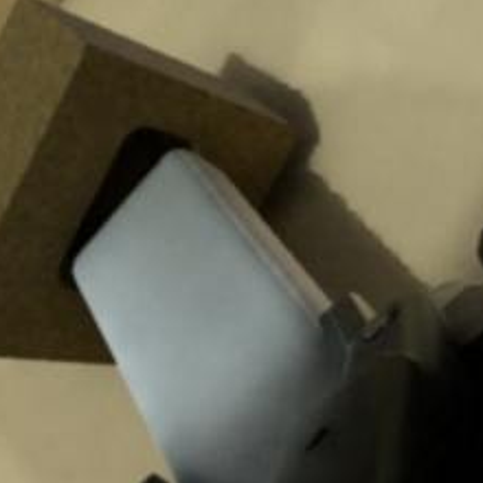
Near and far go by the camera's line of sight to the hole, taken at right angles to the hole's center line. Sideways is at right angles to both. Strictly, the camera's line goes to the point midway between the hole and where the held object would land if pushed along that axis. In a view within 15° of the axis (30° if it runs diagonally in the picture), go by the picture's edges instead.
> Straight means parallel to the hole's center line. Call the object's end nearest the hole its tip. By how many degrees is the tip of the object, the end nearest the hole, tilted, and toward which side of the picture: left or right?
7° to the right

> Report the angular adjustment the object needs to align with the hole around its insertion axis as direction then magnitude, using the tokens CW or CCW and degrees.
CCW 11

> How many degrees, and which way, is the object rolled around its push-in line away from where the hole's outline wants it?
11° clockwise.

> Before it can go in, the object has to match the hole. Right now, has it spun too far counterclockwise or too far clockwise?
clockwise

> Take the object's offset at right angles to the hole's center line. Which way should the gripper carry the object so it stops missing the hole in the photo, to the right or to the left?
It should carry it to the left.

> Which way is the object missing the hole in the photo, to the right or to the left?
It's missing it to the right.

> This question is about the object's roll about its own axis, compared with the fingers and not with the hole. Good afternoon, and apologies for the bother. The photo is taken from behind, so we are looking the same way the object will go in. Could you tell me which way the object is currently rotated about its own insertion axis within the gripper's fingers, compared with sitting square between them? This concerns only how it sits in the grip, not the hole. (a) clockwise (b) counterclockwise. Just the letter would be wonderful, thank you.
b

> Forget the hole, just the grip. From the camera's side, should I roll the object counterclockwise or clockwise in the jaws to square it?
clockwise

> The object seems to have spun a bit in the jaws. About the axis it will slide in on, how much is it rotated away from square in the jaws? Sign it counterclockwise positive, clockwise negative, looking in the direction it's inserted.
9°

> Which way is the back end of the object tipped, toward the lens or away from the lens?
Away from the lens

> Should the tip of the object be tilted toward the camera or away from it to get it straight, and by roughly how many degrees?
Away from the camera, 4°
